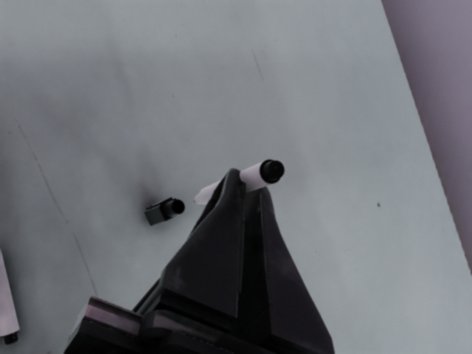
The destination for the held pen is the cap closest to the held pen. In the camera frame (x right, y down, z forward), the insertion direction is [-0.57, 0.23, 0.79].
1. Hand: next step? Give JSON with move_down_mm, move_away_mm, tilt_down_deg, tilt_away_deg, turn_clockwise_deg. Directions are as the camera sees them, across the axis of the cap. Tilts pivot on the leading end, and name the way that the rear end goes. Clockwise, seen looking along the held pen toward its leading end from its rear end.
{"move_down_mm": -0.3, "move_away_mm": 3.6, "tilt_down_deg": 0, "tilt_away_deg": 11, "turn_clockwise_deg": 0}
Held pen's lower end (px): x=195, y=201
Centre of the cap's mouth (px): x=178, y=206
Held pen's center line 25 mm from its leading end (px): x=211, y=194
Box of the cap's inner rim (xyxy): [172, 200, 183, 212]
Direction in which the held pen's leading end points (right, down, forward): [-0.42, 0.18, 0.89]
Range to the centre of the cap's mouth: 25.7 cm
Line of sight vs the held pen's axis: 21°
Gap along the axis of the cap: 26.5 mm
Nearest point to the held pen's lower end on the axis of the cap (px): x=200, y=198
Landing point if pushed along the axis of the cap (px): x=173, y=208
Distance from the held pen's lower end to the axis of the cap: 3.6 mm
